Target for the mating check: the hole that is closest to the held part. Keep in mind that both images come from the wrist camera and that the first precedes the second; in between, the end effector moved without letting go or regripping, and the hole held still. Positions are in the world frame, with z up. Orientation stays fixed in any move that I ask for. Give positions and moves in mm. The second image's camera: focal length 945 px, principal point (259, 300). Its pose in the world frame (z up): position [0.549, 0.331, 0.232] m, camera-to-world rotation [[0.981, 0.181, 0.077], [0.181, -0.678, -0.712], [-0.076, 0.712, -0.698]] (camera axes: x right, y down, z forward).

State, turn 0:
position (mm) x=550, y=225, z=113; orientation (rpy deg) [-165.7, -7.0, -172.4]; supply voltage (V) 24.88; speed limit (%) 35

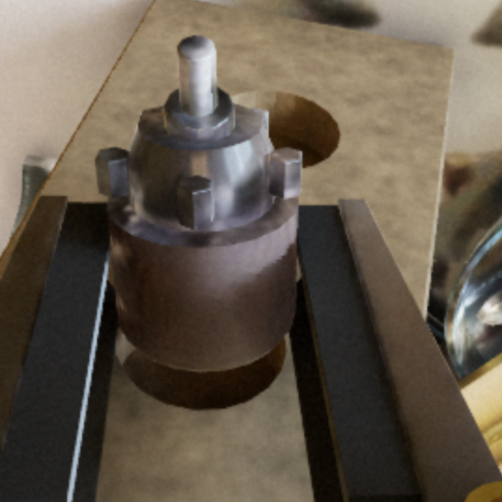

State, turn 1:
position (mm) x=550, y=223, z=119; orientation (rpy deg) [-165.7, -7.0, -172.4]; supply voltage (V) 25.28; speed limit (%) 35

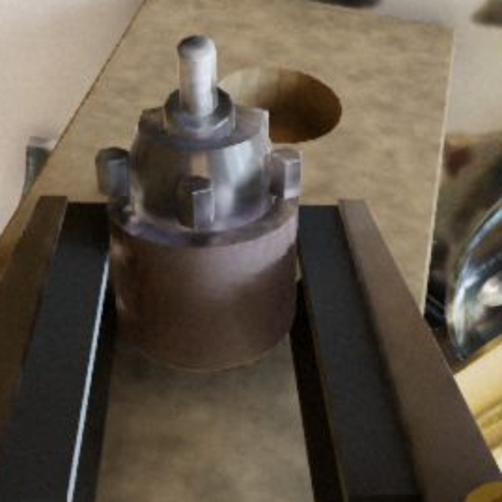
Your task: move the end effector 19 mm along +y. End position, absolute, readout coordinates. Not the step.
x=550, y=242, z=119
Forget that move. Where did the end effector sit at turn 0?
x=550, y=225, z=113
